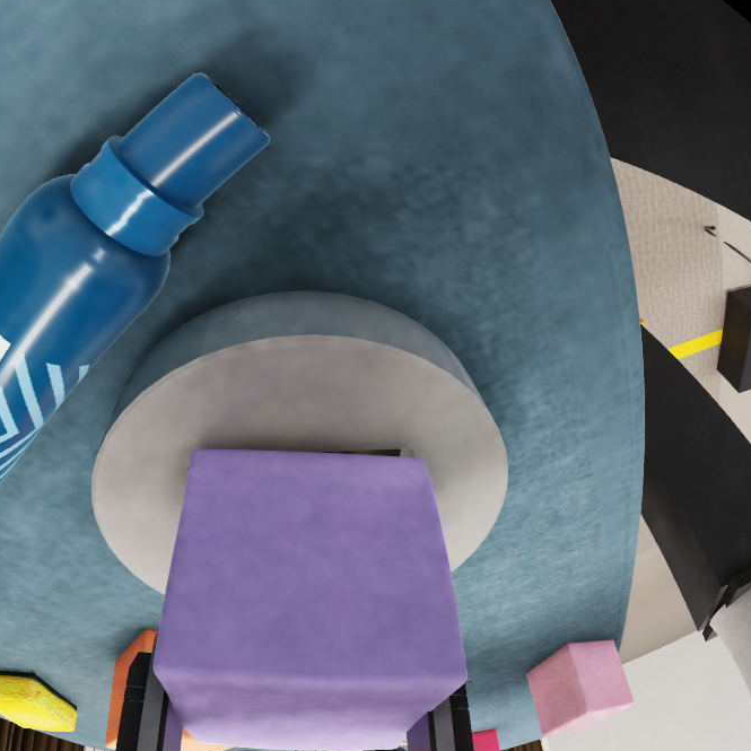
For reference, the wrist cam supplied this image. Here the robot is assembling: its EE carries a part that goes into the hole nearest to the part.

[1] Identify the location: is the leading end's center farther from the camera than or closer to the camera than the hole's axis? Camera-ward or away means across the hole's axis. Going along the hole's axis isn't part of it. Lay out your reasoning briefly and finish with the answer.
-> Leading end at [303, 523], hole at [303, 527]
Gap along the axis ≈ 3.9 mm
Pushed straight in, it lands at [302, 514]
Its miss has a component of 12.8 px closer to the camera
Scale that way ≈ 1.77 px/mm
Offset = 12.8 / 1.77 = 7.2 mm
=> closer
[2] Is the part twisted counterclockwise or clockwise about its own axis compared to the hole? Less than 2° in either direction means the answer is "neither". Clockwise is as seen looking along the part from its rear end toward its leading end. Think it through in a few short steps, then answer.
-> Across its leading end, its midline runs from [204, 519] to [401, 526]
Matched to the hole, that would run from [205, 524] to [402, 522]
So it's rolled about 4° clockwise
=> clockwise
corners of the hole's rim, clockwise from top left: [184, 462], [415, 447], [389, 574], [221, 585]
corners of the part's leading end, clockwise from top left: [191, 445], [425, 455], [382, 578], [213, 573]
